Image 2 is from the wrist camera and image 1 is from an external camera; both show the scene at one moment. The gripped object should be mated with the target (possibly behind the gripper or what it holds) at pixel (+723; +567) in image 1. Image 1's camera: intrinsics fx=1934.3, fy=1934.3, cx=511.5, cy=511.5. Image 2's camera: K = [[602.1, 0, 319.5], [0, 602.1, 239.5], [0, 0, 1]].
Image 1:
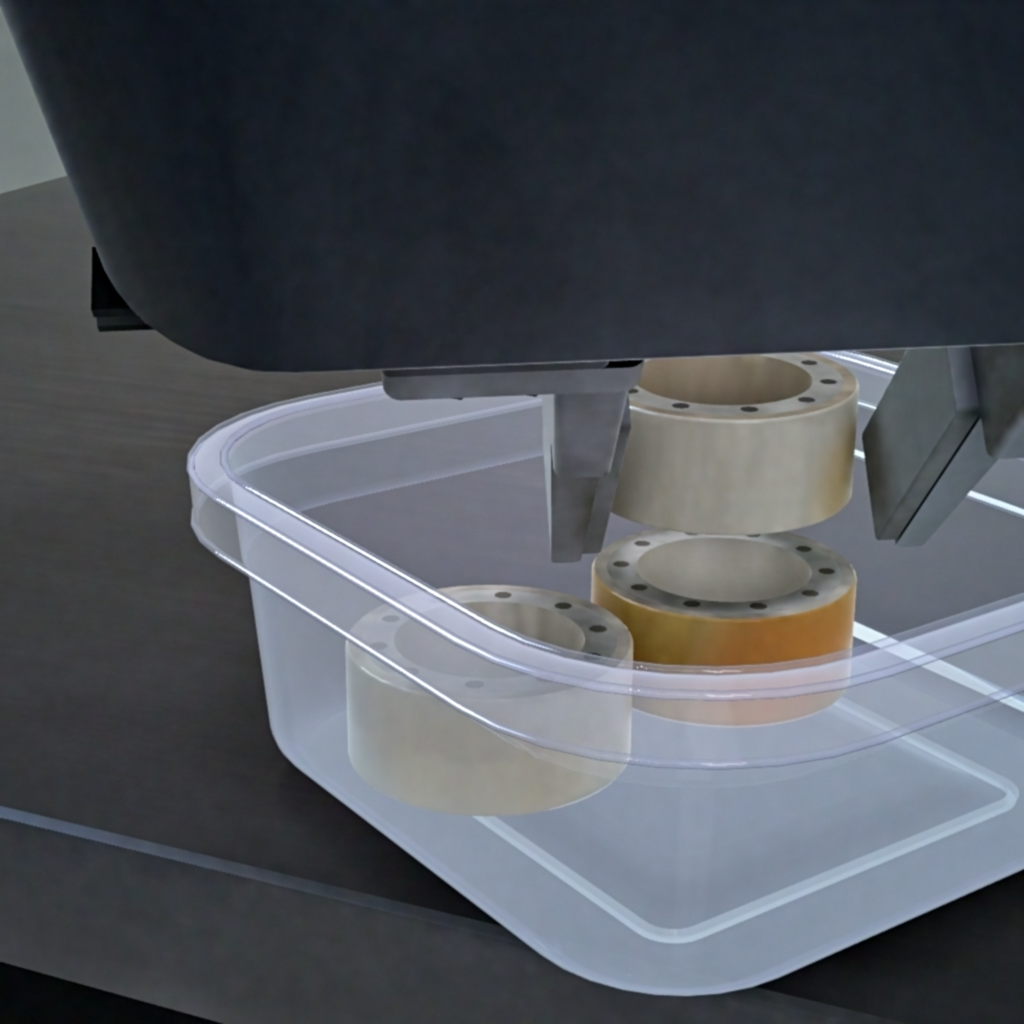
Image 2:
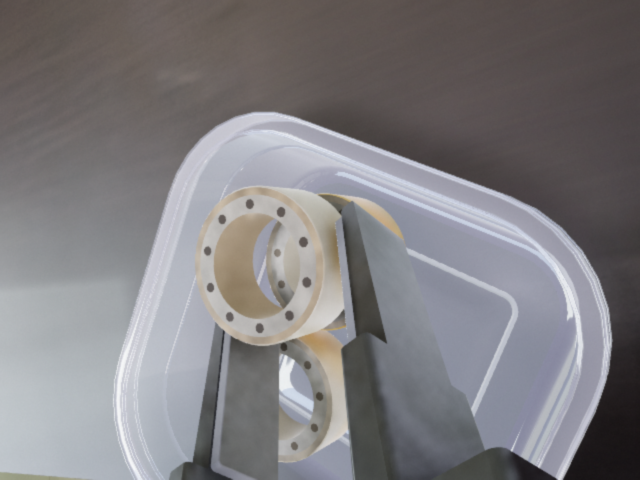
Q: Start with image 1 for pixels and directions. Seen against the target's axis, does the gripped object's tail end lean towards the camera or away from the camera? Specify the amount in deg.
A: 1.4 deg towards
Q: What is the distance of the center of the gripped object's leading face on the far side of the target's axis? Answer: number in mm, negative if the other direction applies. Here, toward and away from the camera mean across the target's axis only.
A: 1.1
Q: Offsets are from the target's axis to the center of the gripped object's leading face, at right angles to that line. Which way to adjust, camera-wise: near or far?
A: Near.
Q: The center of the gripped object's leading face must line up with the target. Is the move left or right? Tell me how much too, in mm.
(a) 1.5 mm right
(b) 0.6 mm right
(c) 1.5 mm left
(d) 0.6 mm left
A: a
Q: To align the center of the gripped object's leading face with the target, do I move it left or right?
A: Right
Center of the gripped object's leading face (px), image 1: (717, 487)
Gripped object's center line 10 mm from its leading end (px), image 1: (719, 425)
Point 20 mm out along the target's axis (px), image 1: (728, 445)
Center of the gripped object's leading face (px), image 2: (292, 262)
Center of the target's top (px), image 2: (320, 261)
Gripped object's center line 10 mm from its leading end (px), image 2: (272, 264)
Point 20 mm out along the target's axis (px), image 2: (283, 264)
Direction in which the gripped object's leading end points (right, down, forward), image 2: [0.50, -0.02, 0.87]
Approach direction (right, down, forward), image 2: [0.51, 0.00, 0.86]
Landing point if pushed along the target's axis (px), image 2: (315, 260)
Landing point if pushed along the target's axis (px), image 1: (713, 564)
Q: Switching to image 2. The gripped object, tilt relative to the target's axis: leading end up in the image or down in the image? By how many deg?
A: 1.3 deg up
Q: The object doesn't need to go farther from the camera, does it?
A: No, it doesn't.
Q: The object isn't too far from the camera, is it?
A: Yes, it is.
